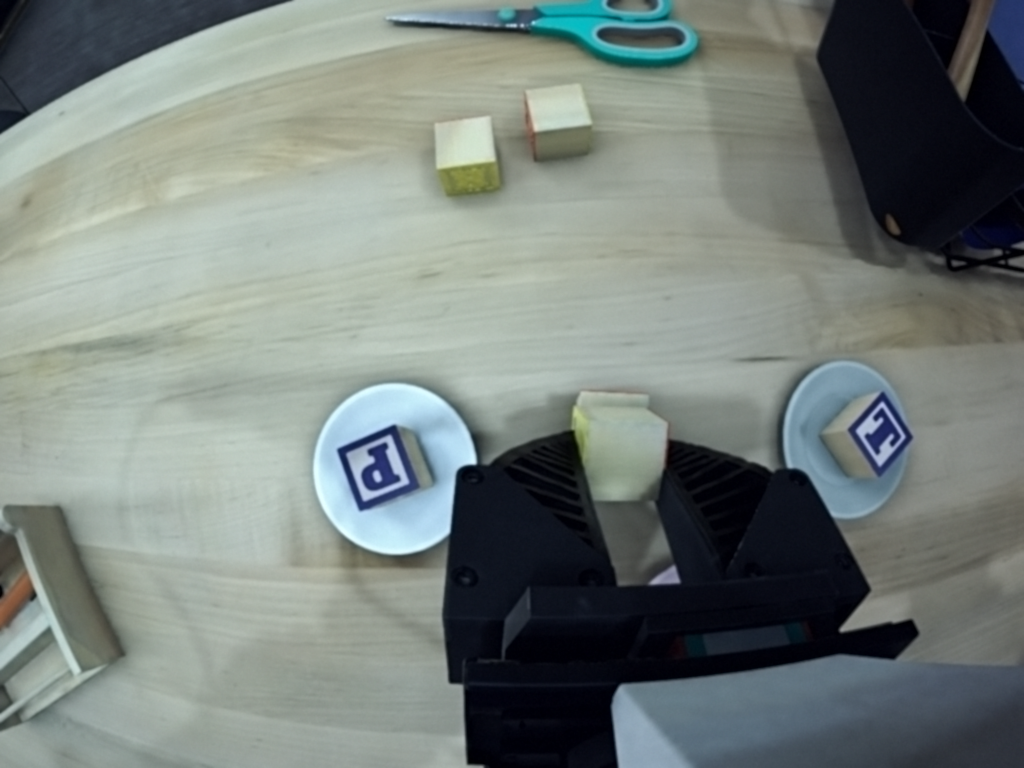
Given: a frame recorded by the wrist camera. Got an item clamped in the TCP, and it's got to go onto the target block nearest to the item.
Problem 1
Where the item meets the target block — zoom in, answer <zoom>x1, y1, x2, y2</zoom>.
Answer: <zoom>490, 350, 690, 550</zoom>
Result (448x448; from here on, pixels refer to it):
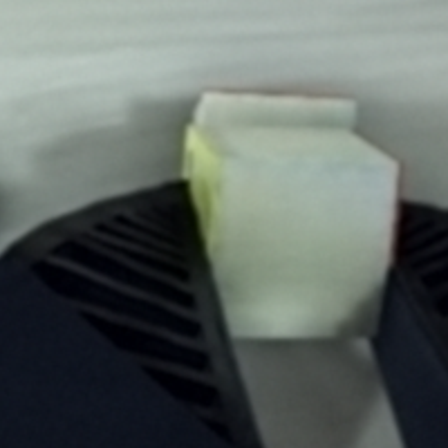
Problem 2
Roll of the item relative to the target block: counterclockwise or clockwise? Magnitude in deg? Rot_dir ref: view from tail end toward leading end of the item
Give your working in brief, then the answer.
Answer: Across its leading end, its midline runs from (182, 204) to (345, 207)
Matched to the target block, that would run from (182, 203) to (345, 209)
So it's rolled about 1° counterclockwise
=> 1° counterclockwise
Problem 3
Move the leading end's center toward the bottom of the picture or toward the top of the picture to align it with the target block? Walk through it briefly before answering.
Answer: Leading end at (265, 206), target block at (277, 172)
Gap along the axis ≈ 6.4 mm
Pushed straight on, it lands at (260, 208)
Its miss has a component of 35.8 px toward the bottom of the picture
Scale that way ≈ 5.4 px/mm
Offset = 35.8 / 5.4 = 6.6 mm
=> Up
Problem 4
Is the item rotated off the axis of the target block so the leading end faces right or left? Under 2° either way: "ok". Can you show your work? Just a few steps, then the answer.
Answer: Leading end at (265, 206)
20 mm back along its center line: (290, 236)
If it were straight, that would be at (279, 199)
The difference has a component of 11.4 px right
At about 6.07 px/mm, that's 11.4 / 6.07 = 1.9 mm
Its tail end leans asin(1.9 / 20) = 5° that way, so its leading end points left
=> Left
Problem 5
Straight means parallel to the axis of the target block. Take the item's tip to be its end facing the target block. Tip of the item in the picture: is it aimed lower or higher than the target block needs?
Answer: higher
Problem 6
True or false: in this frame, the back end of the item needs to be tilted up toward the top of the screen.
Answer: True
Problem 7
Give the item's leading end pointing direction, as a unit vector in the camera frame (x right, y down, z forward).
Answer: [-0.03, -0.14, 0.99]
